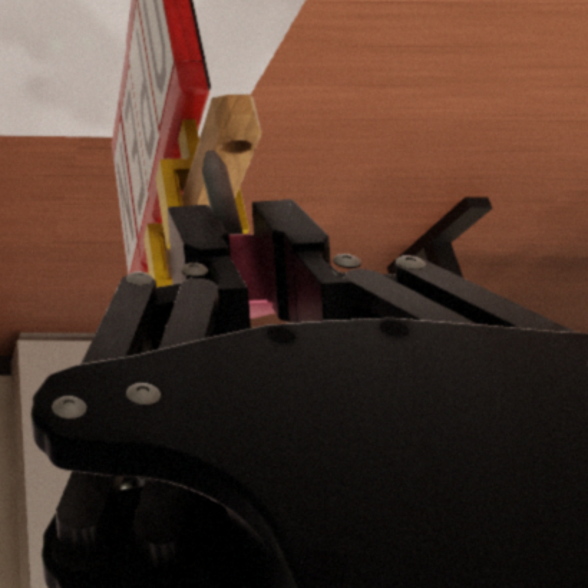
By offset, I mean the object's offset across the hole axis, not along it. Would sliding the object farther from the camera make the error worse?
No
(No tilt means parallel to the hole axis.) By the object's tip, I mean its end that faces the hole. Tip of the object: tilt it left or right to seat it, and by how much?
Right by 1.7°
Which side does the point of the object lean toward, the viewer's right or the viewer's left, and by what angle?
The viewer's left, 1.7°
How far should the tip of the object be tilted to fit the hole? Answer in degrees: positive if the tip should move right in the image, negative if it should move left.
+1.7°
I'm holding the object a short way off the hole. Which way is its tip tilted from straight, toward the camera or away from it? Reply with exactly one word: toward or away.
toward
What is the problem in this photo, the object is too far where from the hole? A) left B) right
A
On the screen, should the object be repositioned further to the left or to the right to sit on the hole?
It should be repositioned further to the right.
